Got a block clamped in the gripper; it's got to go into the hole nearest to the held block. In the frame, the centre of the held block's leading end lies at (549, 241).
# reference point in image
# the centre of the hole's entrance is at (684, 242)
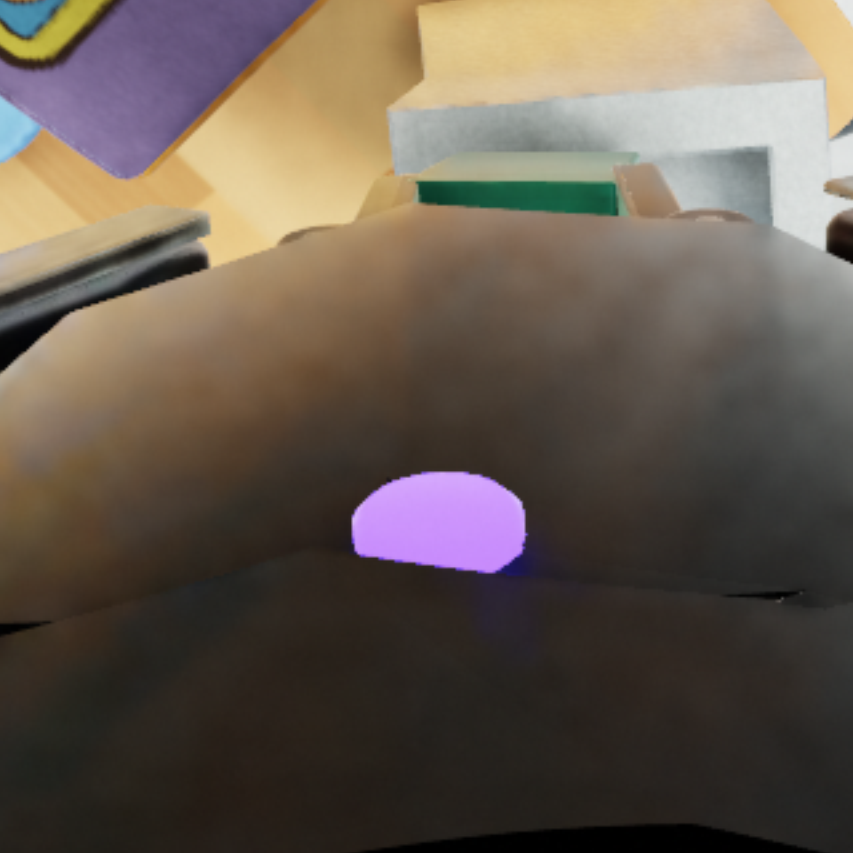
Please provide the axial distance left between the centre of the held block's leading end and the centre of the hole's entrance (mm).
5
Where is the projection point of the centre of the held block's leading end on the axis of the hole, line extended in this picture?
(684, 251)
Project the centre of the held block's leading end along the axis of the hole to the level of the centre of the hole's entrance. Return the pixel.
(552, 233)
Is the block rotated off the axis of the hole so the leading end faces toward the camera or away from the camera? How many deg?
3° away
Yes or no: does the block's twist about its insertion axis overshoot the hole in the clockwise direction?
Yes
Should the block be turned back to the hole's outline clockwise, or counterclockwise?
counterclockwise
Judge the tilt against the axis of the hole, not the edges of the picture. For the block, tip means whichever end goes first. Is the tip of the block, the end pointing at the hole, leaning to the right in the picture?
Yes
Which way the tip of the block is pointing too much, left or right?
It points too much to the right.
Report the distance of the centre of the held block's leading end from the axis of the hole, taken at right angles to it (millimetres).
22
